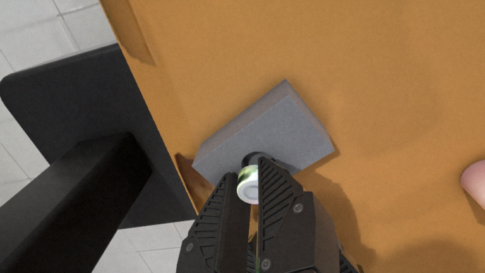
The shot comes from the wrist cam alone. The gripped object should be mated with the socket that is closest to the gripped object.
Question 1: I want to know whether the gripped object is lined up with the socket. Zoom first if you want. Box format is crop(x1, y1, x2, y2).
crop(220, 130, 320, 230)
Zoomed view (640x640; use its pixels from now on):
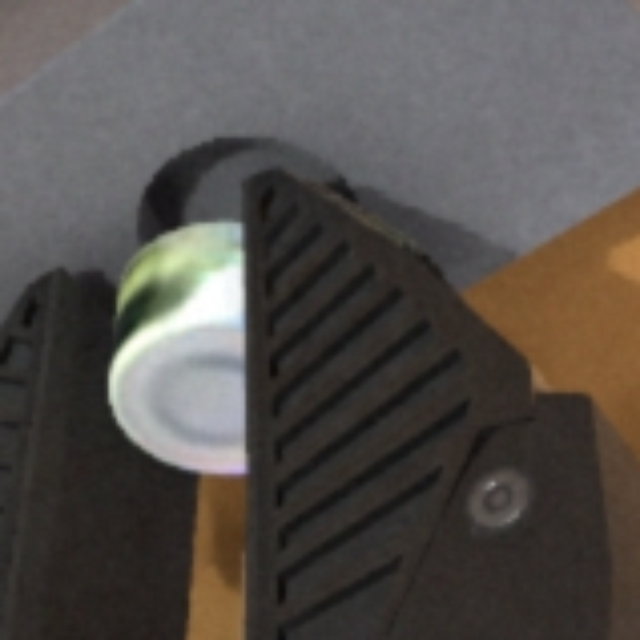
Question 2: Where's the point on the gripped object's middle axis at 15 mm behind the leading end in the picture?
(223, 403)
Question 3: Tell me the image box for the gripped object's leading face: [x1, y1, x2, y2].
[119, 214, 336, 369]
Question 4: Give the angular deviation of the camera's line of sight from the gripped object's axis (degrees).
45°
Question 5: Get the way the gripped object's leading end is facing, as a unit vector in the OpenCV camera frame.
[0.07, -0.59, 0.80]
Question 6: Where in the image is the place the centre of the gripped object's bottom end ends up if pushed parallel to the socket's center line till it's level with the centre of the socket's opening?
(228, 277)
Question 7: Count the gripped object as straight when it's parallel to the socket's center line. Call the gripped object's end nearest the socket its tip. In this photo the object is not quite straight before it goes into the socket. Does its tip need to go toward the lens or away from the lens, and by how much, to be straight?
Away from the lens, 6°
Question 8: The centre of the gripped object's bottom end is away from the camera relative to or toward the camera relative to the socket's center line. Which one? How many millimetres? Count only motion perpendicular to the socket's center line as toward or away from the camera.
Away, 6.4 mm
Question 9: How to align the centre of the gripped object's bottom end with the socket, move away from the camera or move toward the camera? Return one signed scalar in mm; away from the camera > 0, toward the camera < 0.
-6.4
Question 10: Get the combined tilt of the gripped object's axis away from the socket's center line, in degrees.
6°
